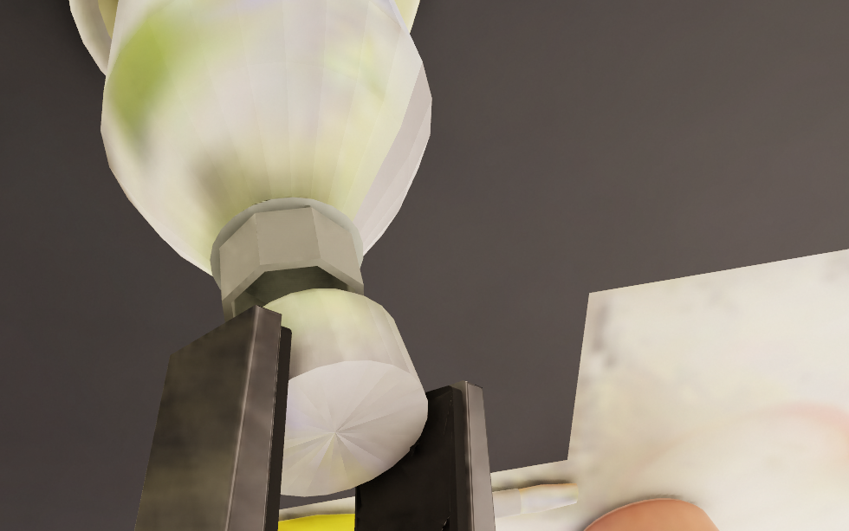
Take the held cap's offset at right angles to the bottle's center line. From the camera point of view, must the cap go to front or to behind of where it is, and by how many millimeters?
To front, 4.9 mm
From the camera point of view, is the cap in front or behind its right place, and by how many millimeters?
Behind, 4.9 mm
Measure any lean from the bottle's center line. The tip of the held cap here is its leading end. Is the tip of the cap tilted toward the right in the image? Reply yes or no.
no
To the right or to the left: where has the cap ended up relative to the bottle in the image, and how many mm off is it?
To the right, 1.2 mm
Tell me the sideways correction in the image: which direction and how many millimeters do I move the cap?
Left, 1.2 mm
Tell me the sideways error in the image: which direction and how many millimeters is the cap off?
Right, 1.2 mm
